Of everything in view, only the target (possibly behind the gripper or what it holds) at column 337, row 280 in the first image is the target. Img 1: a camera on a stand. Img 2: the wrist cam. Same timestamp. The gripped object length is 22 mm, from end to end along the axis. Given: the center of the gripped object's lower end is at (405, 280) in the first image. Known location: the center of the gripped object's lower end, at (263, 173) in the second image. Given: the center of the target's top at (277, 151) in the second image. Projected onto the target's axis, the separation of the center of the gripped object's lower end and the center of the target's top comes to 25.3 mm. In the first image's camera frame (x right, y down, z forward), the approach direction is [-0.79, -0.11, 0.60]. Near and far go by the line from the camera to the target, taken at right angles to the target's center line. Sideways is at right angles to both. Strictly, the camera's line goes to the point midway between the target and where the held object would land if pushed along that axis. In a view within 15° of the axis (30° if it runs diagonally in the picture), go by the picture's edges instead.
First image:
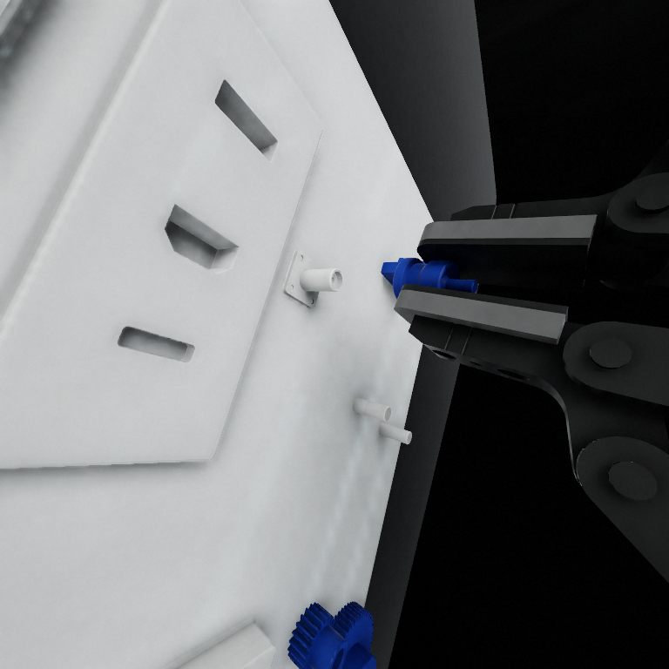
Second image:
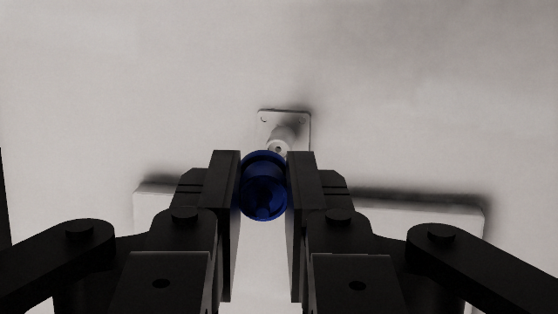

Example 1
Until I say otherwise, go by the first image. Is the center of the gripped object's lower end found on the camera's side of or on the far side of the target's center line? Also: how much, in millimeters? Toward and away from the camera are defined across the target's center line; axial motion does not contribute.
Far side, 2.1 mm
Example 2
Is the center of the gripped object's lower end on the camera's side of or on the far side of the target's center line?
Far side
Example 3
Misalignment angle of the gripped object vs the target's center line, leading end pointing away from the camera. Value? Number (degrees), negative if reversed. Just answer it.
+9
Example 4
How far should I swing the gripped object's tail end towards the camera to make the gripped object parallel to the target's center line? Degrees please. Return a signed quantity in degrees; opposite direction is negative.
-9
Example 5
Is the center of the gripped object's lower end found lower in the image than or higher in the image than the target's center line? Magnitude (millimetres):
Lower, 0.2 mm
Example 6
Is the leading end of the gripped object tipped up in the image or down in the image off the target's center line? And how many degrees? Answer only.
Up, 4°
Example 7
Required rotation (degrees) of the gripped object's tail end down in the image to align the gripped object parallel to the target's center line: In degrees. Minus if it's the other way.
-4
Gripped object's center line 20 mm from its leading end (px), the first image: (469, 286)
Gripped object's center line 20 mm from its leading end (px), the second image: (262, 210)
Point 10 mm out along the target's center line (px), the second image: (273, 162)
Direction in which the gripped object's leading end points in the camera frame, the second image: [-0.02, -0.42, 0.91]
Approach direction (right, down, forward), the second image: [0.12, -0.31, 0.94]
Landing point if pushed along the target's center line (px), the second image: (275, 145)
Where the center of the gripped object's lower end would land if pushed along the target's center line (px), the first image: (340, 280)
